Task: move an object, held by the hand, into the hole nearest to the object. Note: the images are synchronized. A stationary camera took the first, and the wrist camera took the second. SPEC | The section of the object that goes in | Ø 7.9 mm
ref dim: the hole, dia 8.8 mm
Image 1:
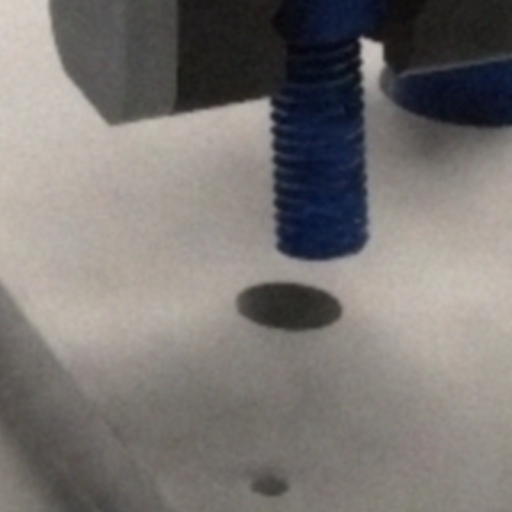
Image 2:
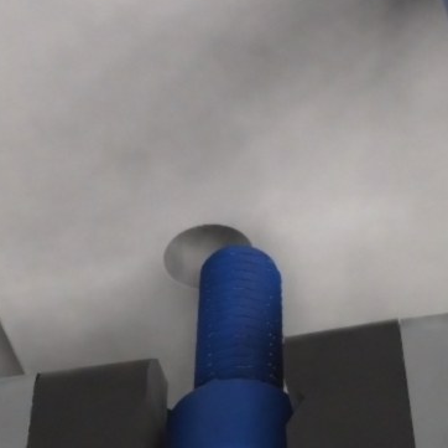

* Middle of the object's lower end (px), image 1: (322, 246)
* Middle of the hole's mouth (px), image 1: (288, 305)
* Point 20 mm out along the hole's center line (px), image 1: (308, 87)
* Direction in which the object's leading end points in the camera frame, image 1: [0.04, 0.95, 0.30]
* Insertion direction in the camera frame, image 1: [-0.07, 0.92, 0.38]
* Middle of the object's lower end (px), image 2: (240, 277)
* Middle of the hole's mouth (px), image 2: (208, 258)
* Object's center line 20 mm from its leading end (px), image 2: (238, 431)
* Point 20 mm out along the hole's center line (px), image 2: (225, 419)
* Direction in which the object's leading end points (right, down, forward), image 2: [-0.01, -0.53, 0.85]
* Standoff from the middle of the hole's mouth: 4.6 mm
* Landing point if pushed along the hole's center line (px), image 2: (236, 243)
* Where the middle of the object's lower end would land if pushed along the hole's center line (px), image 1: (318, 296)

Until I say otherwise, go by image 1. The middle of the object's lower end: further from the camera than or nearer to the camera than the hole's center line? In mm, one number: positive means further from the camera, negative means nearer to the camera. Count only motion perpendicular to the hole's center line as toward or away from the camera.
2.3

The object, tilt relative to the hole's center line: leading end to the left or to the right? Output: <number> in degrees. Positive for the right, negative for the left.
7

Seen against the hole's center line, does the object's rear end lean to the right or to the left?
Left

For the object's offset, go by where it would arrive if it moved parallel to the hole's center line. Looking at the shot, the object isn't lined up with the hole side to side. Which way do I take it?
Left

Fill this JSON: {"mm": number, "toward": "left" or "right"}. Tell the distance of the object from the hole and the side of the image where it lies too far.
{"mm": 2.4, "toward": "right"}

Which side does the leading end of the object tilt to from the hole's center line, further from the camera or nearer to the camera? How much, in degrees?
Nearer, 5 degrees

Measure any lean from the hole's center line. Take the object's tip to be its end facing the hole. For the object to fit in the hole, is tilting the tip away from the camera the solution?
Yes

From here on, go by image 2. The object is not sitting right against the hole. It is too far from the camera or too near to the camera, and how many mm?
Too near to the camera, by 1.6 mm.

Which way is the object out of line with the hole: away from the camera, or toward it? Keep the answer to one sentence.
It is out of line toward the camera.

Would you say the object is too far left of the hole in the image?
No

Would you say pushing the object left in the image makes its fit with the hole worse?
No

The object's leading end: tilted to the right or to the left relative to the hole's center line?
Right

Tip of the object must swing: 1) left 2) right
1
